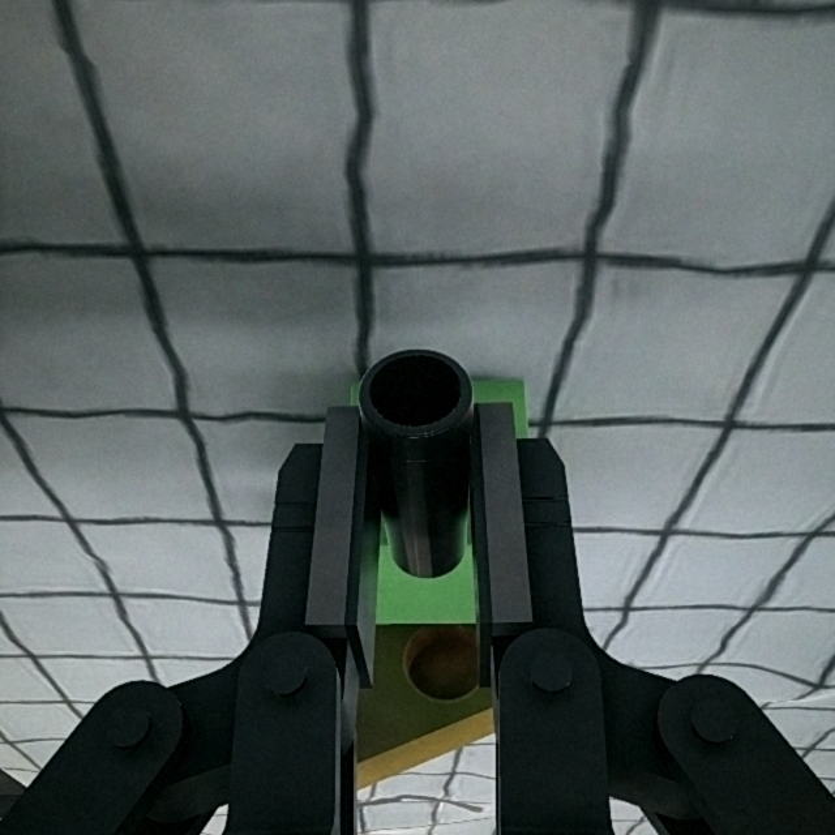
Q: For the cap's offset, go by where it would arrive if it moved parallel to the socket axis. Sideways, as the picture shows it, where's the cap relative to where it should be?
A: Too far left
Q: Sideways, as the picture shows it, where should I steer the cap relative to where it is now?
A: Further right
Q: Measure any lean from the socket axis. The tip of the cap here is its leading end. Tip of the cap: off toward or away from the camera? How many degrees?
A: Toward, 2°
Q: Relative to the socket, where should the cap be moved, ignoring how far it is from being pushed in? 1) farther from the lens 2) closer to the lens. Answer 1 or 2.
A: 2
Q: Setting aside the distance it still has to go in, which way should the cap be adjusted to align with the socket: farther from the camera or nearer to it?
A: Nearer
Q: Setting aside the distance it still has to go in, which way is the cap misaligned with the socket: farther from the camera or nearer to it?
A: Farther
